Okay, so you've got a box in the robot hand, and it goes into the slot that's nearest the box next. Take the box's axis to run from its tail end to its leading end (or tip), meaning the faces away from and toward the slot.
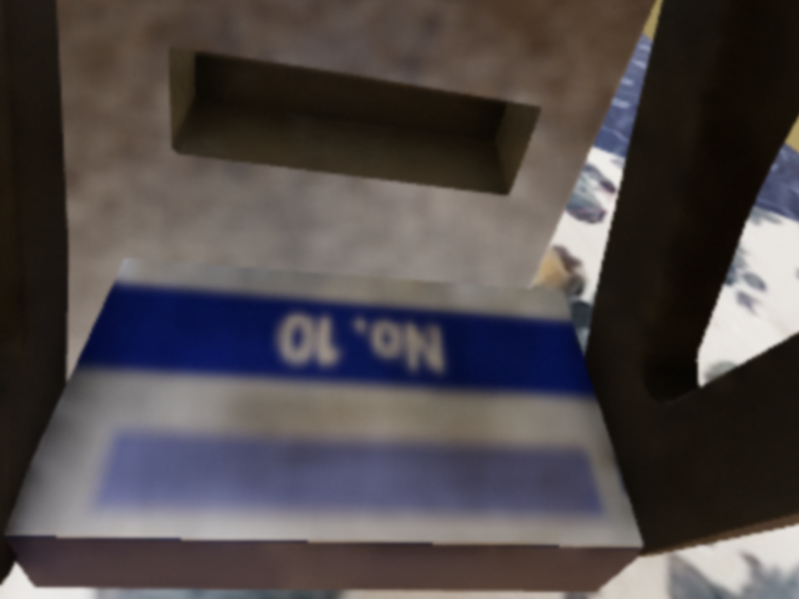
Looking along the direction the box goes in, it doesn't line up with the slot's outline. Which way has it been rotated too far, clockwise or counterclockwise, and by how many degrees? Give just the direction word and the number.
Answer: counterclockwise 2

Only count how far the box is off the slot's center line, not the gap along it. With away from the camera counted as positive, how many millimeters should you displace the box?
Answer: -3.7 mm

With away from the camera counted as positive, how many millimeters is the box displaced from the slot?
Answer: 3.7 mm

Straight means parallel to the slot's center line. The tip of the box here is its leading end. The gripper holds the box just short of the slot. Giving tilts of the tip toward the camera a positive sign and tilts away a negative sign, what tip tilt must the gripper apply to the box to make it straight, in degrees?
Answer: -5°

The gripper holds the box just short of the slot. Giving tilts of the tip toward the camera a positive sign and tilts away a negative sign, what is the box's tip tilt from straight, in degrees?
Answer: +5°

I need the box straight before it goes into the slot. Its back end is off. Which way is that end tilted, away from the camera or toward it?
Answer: Away from the camera.
